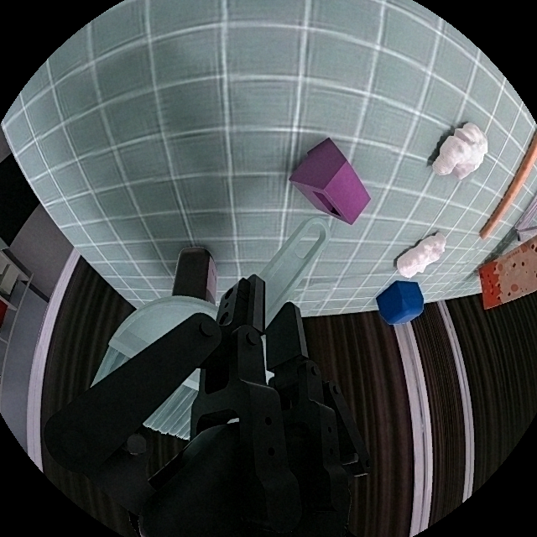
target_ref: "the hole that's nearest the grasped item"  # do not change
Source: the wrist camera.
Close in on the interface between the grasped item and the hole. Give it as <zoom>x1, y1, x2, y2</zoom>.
<zoom>220, 150, 400, 330</zoom>
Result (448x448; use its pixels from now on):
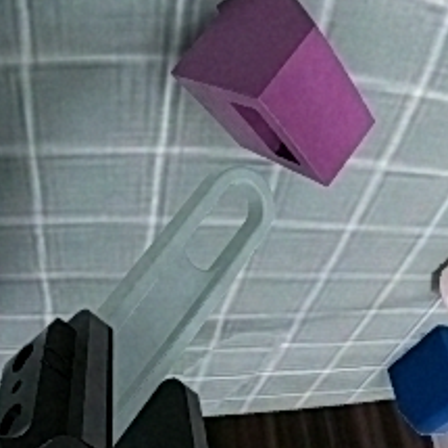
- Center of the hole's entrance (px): (265, 133)
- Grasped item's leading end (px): (257, 178)
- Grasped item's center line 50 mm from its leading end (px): (137, 336)
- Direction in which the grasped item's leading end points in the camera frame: [0.62, -0.78, 0.08]
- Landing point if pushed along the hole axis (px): (286, 141)

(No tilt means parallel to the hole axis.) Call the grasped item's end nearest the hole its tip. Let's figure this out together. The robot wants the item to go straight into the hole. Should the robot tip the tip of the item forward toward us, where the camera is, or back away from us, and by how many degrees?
Forward toward us, 13 degrees.

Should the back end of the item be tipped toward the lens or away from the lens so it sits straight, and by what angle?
Away from the lens, 13°

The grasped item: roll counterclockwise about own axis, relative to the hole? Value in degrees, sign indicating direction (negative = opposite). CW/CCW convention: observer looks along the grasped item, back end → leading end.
+14

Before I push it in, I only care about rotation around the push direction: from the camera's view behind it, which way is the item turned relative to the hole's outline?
Counterclockwise

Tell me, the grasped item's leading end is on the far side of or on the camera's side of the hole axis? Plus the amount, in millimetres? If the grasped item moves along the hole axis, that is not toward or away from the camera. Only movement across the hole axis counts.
Can't tell exactly from this view: somewhere between 10.0 mm to the camera's side and 0.0 mm. A closer look or another angle would help.
